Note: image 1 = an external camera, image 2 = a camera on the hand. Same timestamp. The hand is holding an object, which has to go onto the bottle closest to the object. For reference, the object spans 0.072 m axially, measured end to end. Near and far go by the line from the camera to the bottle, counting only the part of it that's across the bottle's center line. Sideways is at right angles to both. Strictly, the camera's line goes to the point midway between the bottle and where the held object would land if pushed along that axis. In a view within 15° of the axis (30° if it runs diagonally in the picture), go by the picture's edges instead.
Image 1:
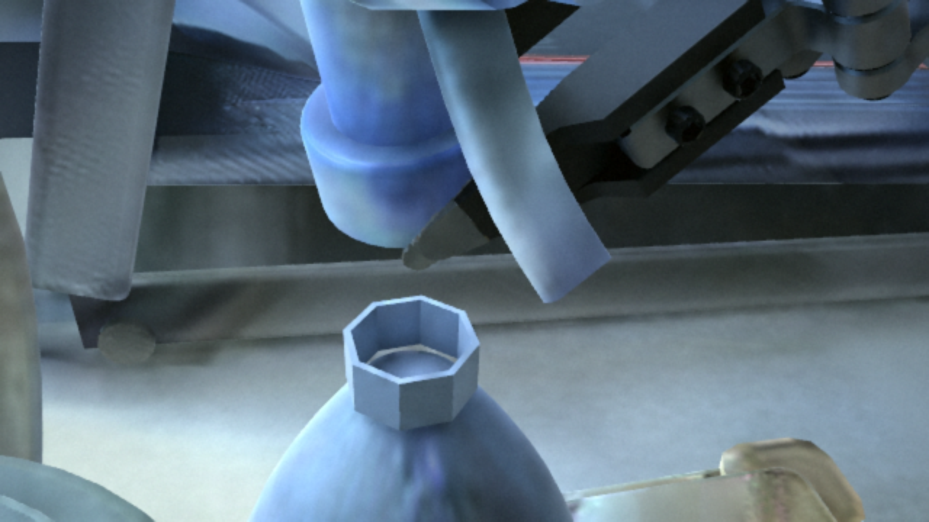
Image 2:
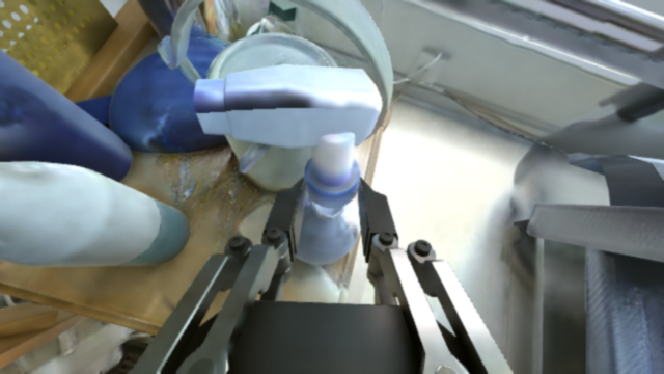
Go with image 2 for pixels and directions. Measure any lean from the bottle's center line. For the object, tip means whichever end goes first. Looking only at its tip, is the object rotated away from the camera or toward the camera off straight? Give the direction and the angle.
Toward the camera, 9°
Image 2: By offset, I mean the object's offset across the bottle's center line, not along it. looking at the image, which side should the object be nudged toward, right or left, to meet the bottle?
right
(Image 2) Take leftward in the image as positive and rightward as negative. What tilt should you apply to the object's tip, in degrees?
11°
